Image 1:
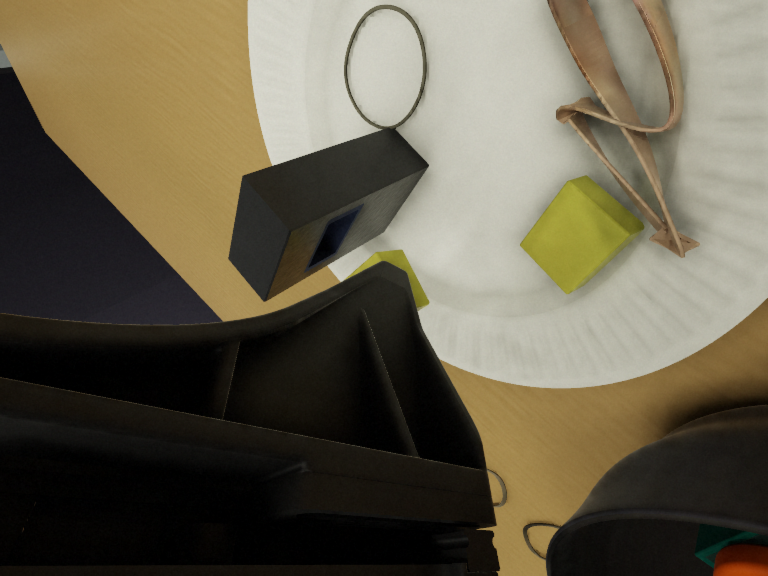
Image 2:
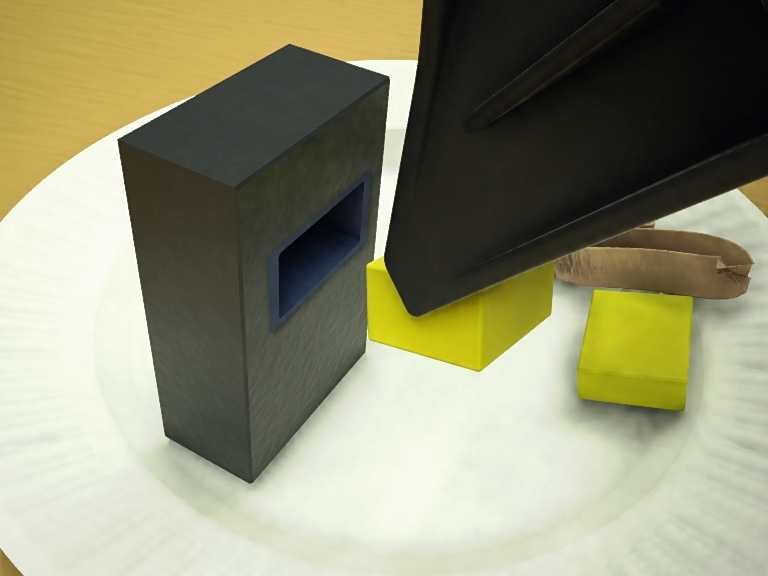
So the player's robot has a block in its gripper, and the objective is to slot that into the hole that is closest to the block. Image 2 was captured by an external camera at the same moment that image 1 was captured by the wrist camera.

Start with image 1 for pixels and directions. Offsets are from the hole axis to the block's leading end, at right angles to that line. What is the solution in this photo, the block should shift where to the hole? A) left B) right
A
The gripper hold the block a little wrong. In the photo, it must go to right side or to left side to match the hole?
Left side
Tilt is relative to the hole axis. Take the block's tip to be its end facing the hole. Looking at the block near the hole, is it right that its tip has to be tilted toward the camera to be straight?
Yes
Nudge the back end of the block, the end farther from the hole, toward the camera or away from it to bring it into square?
Away from it
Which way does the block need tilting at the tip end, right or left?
Left
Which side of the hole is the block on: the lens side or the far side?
the lens side
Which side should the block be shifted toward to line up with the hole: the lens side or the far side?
the far side
